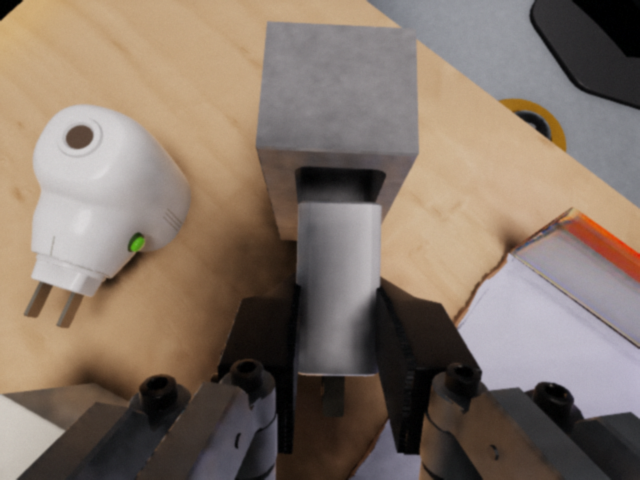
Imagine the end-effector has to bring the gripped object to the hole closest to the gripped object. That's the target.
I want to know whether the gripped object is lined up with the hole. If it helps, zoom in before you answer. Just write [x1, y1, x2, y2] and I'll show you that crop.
[160, 110, 530, 480]
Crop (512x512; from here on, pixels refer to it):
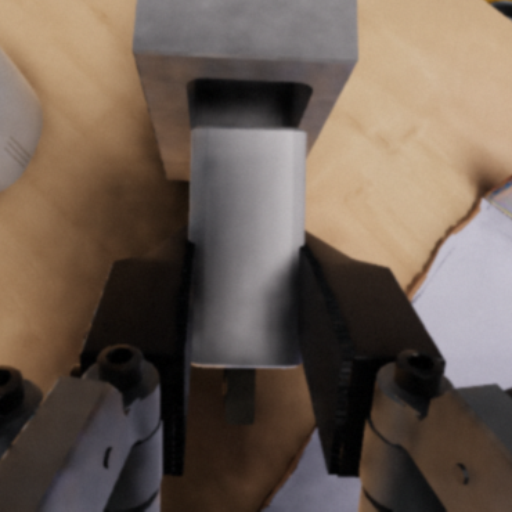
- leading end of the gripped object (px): (244, 134)
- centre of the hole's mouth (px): (245, 116)
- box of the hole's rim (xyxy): [185, 77, 316, 145]
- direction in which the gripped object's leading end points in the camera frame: [0.02, -1.00, 0.04]
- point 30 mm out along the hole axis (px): (240, 247)
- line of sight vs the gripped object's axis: 83 degrees
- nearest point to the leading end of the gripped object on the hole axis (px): (244, 133)

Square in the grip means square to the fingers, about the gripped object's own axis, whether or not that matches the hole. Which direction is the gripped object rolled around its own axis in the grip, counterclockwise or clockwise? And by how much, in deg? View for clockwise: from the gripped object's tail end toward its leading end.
1 degree clockwise

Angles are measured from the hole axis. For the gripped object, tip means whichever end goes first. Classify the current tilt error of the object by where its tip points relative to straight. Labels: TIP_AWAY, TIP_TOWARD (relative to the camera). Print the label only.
TIP_TOWARD

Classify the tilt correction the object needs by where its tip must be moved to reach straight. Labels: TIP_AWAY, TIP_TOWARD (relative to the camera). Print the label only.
TIP_AWAY

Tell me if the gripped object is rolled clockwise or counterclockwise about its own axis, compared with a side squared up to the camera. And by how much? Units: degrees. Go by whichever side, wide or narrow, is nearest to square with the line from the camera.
4 degrees clockwise

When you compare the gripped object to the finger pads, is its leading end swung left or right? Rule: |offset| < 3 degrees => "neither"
neither

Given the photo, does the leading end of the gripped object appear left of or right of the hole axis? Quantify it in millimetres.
0.1 mm left
